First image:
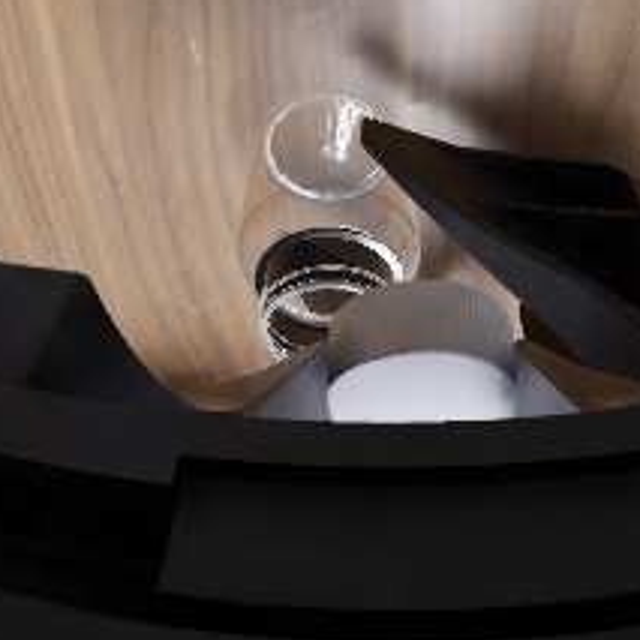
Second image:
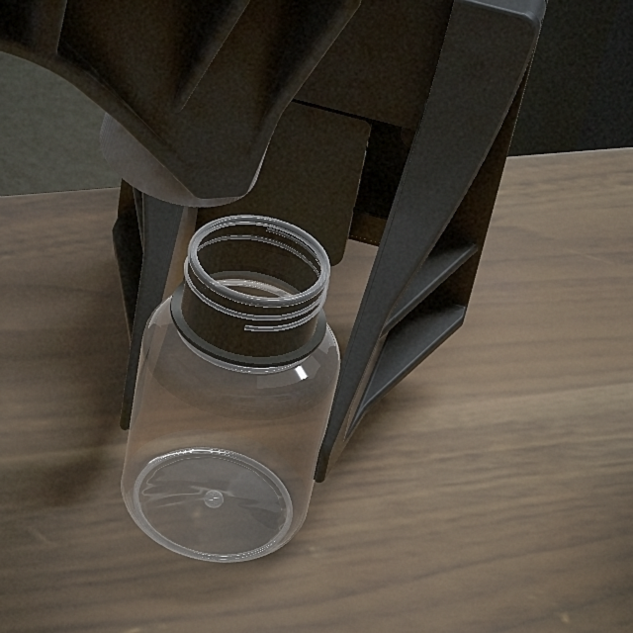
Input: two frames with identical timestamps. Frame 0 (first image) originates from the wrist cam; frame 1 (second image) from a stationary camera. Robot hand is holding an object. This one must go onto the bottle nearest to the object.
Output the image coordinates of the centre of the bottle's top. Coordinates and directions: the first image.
(330, 333)
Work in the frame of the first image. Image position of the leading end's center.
(425, 335)
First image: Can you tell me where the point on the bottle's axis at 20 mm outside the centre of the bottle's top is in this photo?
(332, 400)
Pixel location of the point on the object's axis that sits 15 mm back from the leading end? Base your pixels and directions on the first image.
(427, 395)
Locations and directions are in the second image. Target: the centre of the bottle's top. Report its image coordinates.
(260, 256)
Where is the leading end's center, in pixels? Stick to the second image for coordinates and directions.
(179, 153)
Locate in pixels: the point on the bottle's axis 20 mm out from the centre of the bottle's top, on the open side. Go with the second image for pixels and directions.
(274, 184)
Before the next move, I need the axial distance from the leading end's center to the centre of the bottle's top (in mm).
15.8 mm
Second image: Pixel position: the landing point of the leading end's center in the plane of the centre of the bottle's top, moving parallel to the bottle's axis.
(170, 209)
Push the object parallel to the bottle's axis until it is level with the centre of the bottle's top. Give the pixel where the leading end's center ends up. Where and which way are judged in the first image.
(417, 283)
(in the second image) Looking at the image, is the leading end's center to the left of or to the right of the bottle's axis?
Left
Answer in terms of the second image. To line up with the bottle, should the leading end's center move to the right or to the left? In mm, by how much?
Right, 22.2 mm
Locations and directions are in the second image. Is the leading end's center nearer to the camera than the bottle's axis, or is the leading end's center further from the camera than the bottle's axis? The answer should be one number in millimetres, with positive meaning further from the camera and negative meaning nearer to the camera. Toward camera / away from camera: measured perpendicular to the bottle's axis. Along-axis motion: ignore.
11.6
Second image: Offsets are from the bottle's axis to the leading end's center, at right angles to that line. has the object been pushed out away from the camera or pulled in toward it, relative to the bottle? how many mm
pushed out away from the camera, 11.6 mm
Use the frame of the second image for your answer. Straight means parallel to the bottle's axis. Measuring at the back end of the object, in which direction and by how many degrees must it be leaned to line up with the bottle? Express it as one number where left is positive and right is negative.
+6°
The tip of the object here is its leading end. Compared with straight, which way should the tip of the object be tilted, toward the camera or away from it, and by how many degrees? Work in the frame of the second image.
Toward the camera, 3°
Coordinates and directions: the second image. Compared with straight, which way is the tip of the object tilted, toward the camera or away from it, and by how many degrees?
Away from the camera, 3°
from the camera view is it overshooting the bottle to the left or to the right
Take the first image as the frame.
to the right
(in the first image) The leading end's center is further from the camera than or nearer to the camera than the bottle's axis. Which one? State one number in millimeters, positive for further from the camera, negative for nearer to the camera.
-14.8
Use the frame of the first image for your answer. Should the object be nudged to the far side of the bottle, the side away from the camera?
Yes
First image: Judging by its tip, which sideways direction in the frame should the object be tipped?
Left
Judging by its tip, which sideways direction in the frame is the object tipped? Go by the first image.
Right
